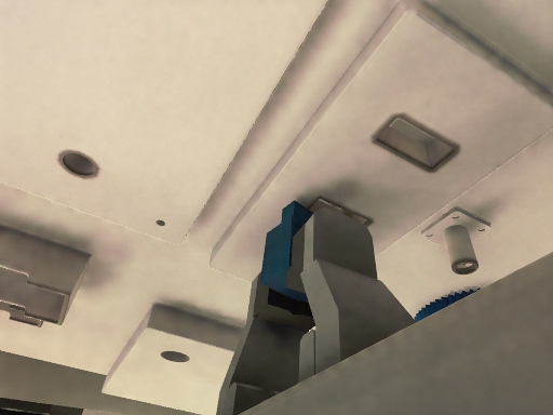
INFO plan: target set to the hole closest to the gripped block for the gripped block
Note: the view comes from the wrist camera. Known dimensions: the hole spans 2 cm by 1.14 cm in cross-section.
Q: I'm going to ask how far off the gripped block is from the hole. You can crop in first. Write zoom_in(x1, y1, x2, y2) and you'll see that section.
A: zoom_in(220, 120, 410, 310)
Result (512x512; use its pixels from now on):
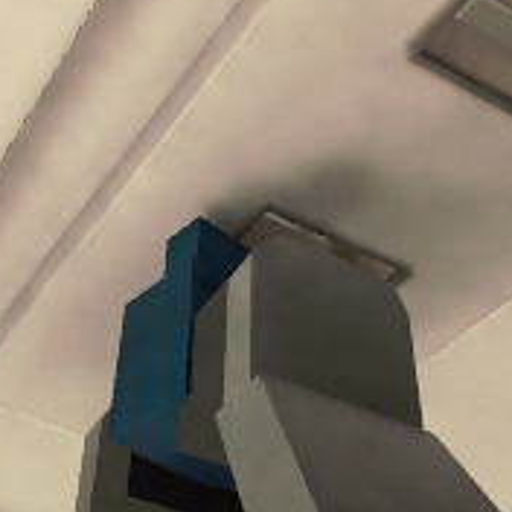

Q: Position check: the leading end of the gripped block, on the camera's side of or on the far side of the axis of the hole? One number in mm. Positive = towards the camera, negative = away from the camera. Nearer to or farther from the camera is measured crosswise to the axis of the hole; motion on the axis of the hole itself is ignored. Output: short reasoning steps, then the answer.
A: Leading end at (230, 265), hole at (309, 268)
Gap along the axis ≈ 3.6 mm
Pushed straight in, it lands at (230, 242)
Its miss has a component of 25.5 px towards the camera
Scale that way ≈ 5.33 px/mm
Offset = 25.5 / 5.33 = 4.8 mm
Answer: 4.8

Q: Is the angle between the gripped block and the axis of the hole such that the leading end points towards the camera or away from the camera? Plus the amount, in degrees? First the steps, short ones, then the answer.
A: Leading end at (230, 265)
10 mm back along its center line: (226, 332)
If it were straight, that would be at (227, 332)
The difference has a component of 0.0 px away from the camera
At about 5.32 px/mm, that's 0.0 / 5.32 = 0.0 mm
Its rear end leans asin(0.0 / 10) = 0° that way
Answer: 0°

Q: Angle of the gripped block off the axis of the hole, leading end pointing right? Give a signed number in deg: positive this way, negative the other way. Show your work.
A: Leading end at (230, 265)
10 mm back along its center line: (226, 332)
If it were straight, that would be at (227, 332)
The difference has a component of 0.6 px left
At about 8.86 px/mm, that's 0.6 / 8.86 = 0.1 mm
Its rear end leans asin(0.1 / 10) = 1° that way, so its leading end points right
Answer: 1

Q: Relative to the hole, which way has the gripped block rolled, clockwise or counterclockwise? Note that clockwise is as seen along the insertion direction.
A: Clockwise

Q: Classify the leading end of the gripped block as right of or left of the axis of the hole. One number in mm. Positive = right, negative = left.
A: -9.6

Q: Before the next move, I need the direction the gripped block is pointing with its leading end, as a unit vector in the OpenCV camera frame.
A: [0.09, -0.74, 0.67]
